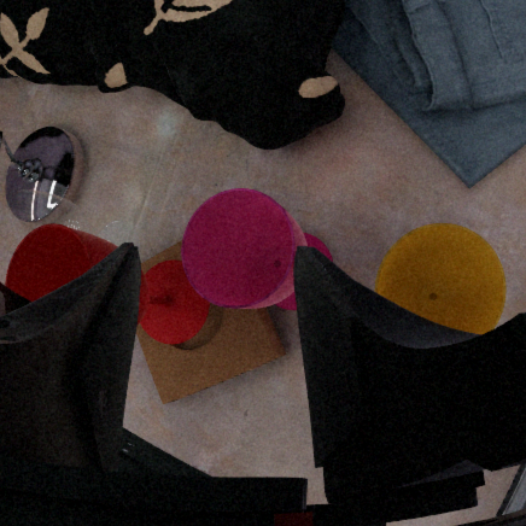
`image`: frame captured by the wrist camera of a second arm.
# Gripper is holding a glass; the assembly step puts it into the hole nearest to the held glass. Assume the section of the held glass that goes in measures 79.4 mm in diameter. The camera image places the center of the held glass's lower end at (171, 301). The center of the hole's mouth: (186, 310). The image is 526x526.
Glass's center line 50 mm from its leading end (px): (142, 298)
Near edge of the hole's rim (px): (223, 312)
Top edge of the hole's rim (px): (188, 270)
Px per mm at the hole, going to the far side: 0.9
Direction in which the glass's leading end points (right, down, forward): [0.39, 0.23, 0.89]
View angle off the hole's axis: 27 degrees

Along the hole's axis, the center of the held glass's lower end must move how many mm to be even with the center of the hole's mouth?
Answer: Hard to tell at this size: probably 4 to 52 mm. A closer look would settle it.
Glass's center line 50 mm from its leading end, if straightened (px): (142, 299)

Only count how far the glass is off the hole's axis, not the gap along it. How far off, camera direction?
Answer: 5.3 mm too close to the camera.

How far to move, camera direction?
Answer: 5.3 mm away from the camera.
